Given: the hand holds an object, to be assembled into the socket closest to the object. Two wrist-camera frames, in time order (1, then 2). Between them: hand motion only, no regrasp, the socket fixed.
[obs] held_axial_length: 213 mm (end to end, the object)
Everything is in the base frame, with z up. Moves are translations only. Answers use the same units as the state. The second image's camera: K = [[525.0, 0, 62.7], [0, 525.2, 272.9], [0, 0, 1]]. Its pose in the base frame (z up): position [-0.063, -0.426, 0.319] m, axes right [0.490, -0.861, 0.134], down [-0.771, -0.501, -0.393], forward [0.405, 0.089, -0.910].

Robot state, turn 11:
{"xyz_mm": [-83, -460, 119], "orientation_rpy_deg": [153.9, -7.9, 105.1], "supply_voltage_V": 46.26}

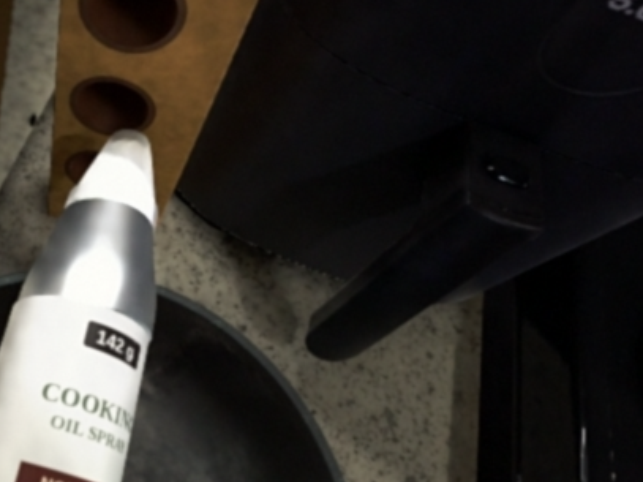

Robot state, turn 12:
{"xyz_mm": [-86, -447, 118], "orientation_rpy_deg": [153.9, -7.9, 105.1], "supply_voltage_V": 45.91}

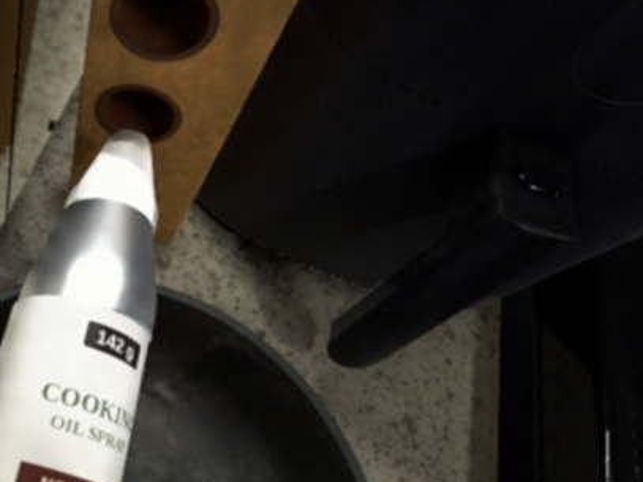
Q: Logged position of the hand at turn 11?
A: [-83, -460, 119]
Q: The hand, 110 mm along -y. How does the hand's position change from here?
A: [0, -110, 0]
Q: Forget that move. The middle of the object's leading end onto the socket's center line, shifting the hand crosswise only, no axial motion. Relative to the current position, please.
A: [0, -1, -9]
